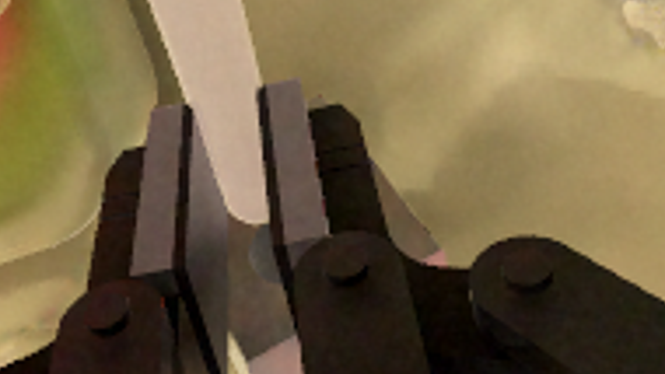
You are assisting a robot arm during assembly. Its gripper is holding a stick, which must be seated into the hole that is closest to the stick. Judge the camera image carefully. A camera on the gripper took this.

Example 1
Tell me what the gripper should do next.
Swing the stick's back end 12° closer to the camera, pivoting on its leading end. Move the stick 2 mm right and 2 mm farther from the camera. Then push it straight in.
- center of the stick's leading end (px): (262, 214)
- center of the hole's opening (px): (288, 248)
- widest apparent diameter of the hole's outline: 81 px
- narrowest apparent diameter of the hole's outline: 69 px
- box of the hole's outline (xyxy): [249, 214, 328, 284]
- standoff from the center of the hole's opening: 13 mm
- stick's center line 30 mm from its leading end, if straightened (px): (221, 87)
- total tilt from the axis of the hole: 12°
